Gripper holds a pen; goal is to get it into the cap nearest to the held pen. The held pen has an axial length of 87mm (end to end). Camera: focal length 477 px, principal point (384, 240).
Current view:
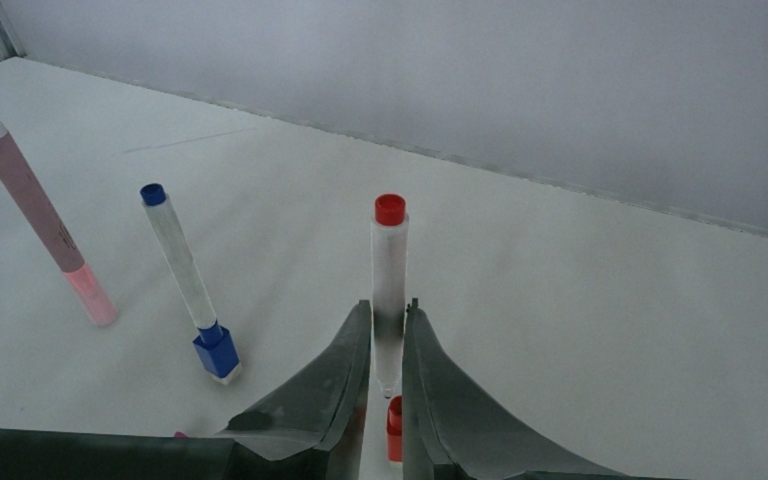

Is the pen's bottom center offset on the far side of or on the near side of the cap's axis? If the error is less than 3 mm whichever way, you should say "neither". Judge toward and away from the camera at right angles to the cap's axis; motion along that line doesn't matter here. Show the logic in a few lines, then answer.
Bottom at (387, 396), cap at (401, 405)
Gap along the axis ≈ 10.1 mm
Pushed straight in, it lands at (388, 410)
Its miss has a component of 5.2 px to the near side
Scale that way ≈ 2.48 px/mm
Offset = 5.2 / 2.48 = 2.1 mm
So: neither

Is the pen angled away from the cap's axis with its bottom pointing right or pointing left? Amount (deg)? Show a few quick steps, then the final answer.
Bottom at (387, 396)
50 mm back along its center line: (388, 303)
If it were straight, that would be at (386, 304)
The difference has a component of 2.7 px right
At about 3.45 px/mm, that's 2.7 / 3.45 = 0.8 mm
Its top leans asin(0.8 / 50) = 1° that way, so its bottom points left
So: left, 1 degree

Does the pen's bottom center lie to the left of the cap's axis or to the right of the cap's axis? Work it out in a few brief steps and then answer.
Bottom at (387, 396), cap at (401, 405)
Gap along the axis ≈ 10.1 mm
Pushed straight in, it lands at (388, 410)
Its miss has a component of 13.3 px left
Scale that way ≈ 2.67 px/mm
Offset = 13.3 / 2.67 = 5.0 mm
So: left

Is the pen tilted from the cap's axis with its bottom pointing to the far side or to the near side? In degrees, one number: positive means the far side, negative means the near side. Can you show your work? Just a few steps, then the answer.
If it were straight, the pen would be seen about 30° from end-on
It's seen about 31° from end-on
Its top leans 31 - 30 = 1° to the far side, so its bottom points to the near side
So: -1

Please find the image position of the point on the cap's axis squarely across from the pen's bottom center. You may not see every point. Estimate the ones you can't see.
(401, 391)
